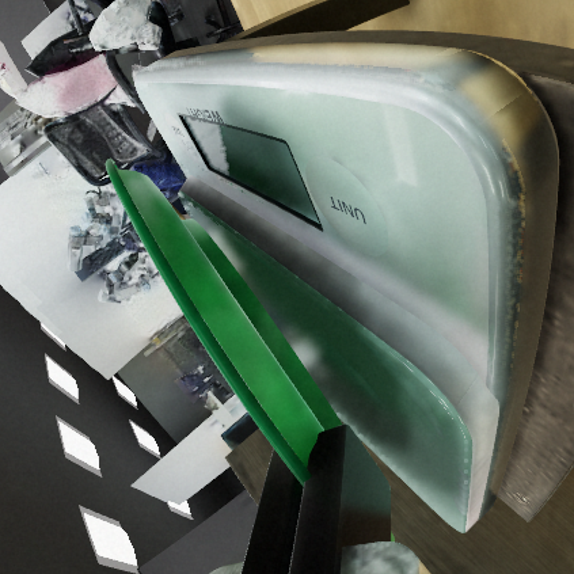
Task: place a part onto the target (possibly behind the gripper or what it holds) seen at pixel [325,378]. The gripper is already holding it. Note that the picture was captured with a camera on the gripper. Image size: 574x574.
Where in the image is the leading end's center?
[275, 352]
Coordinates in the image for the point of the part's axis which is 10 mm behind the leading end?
[254, 367]
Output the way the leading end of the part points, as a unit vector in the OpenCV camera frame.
[0.81, -0.55, 0.18]
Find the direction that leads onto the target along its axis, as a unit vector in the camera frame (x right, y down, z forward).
[0.76, -0.62, 0.19]
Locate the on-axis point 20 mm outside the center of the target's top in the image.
[288, 410]
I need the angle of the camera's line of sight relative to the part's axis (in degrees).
86.3 degrees
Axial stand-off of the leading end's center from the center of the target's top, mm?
9.8 mm
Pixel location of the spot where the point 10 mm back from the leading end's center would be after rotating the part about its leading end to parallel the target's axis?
[255, 369]
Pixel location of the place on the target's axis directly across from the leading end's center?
[307, 394]
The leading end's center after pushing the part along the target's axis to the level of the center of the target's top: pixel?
[295, 336]
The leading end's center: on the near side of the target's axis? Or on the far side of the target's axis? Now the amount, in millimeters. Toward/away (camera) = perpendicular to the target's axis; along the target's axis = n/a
Can't tell exactly from this view: probably between 26.0 mm to the near side and 9.0 mm to the near side. A closer look or another angle would help.
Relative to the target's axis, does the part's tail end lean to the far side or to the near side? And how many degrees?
far side, 0.3 degrees
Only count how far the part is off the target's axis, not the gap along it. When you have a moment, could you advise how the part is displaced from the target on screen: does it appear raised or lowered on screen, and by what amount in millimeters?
Raised, 20.4 mm
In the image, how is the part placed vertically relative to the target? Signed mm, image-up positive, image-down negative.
+20.4 mm
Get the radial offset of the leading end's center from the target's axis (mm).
24.3 mm
